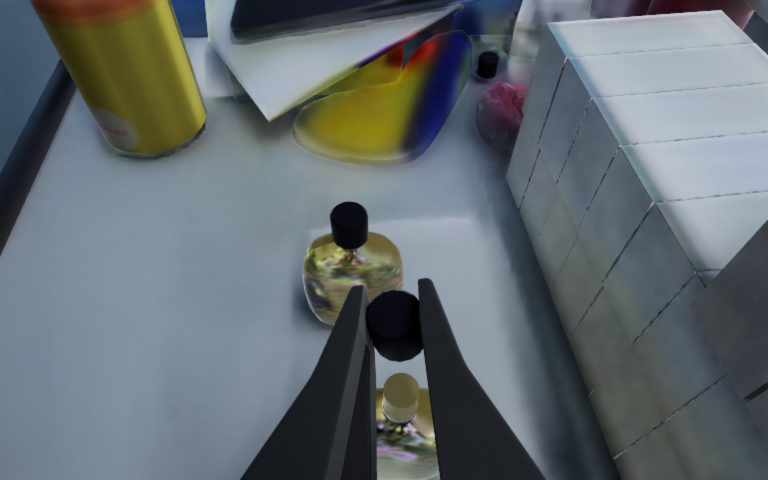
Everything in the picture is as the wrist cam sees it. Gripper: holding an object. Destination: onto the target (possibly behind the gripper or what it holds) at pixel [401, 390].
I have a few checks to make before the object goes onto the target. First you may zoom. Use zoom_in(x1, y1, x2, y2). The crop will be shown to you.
zoom_in(290, 240, 470, 420)
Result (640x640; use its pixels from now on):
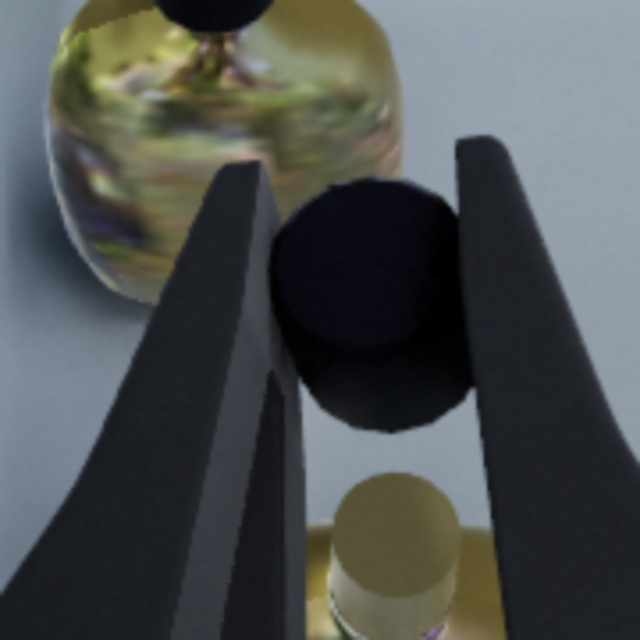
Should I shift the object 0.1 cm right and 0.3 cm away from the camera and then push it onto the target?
No. That move goes the wrong way. Tilt the object's upper end 8.2° right and 3.3° away from the camera, pivoting on its bottom. Move the object 0.1 cm right and 0.3 cm towards the camera. Then slide it straight on.
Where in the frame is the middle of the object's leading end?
(391, 342)
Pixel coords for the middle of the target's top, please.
(396, 533)
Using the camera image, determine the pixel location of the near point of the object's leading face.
(386, 436)
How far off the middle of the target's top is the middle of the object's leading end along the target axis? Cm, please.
2.9 cm
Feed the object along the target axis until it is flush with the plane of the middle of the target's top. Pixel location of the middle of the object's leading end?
(383, 495)
